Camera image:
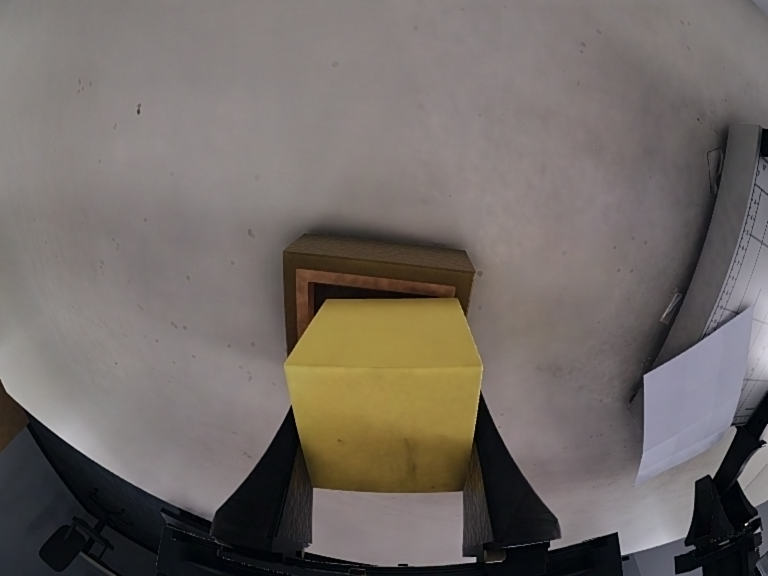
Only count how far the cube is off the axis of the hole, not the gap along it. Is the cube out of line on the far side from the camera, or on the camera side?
On the far side from the camera, 1.7 mm.
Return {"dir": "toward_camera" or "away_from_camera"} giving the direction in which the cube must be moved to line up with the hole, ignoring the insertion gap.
{"dir": "toward_camera"}
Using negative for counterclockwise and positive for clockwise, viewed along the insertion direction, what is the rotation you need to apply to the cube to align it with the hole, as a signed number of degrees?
+7°
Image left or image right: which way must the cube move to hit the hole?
Image left
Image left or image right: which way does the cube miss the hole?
Image right
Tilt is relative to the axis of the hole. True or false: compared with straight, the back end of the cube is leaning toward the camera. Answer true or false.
true
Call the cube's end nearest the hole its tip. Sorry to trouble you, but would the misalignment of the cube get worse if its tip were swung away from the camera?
Yes
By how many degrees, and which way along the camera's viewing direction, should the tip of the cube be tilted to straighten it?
5° toward the camera
